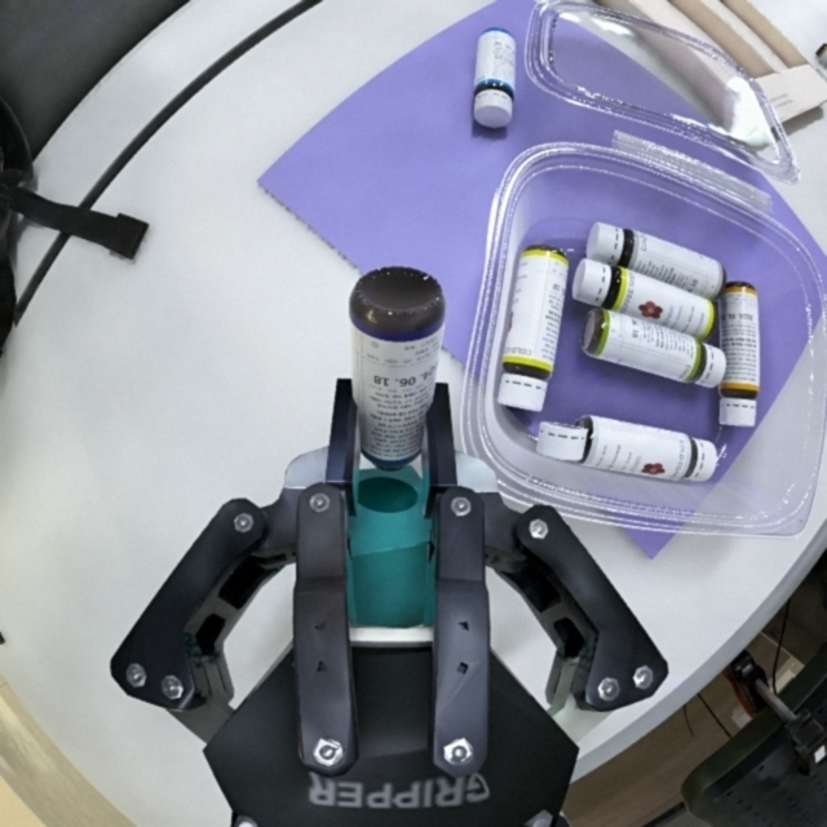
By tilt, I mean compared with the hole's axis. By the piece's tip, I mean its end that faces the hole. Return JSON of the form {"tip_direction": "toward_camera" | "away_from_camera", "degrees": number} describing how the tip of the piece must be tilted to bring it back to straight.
{"tip_direction": "toward_camera", "degrees": 29}
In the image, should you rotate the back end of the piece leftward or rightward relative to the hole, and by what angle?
Rightward, 2°
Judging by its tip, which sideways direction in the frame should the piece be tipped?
Left
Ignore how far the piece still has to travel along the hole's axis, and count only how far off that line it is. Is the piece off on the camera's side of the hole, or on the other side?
the camera's side
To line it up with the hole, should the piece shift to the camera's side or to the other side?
the other side
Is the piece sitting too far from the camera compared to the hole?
No
